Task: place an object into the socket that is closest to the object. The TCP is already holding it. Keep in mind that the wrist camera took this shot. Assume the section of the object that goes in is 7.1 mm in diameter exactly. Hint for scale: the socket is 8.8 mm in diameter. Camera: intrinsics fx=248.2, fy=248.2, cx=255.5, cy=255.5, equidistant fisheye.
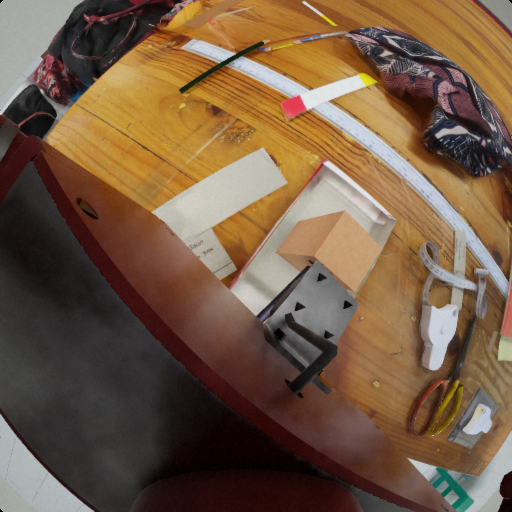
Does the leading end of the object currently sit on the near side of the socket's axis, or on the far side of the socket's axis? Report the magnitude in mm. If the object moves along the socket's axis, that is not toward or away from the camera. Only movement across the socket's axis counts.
Hard to tell from this view: somewhere between 1.0 mm to the near side and 14.0 mm to the far side. A closer look or another angle would help.
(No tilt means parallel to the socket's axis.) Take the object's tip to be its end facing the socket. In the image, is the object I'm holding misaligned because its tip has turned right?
Yes
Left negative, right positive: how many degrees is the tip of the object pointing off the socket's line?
8.5°
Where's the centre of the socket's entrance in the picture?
(314, 264)
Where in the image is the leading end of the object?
(311, 267)
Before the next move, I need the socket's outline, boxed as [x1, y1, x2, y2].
[309, 260, 319, 268]
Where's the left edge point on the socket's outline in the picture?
(308, 260)
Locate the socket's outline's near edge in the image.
(314, 263)
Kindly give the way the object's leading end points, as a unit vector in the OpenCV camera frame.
[0.71, -0.70, 0.05]
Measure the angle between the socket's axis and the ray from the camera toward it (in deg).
78.5
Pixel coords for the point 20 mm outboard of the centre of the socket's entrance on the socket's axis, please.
(297, 286)
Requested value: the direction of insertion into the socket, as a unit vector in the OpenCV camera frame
[0.60, -0.80, 0.09]
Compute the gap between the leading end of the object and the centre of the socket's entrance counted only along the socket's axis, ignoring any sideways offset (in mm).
3.0
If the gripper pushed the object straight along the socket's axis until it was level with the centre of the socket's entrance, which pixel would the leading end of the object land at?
(313, 264)
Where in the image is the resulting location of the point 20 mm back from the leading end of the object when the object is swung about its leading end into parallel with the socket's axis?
(295, 290)
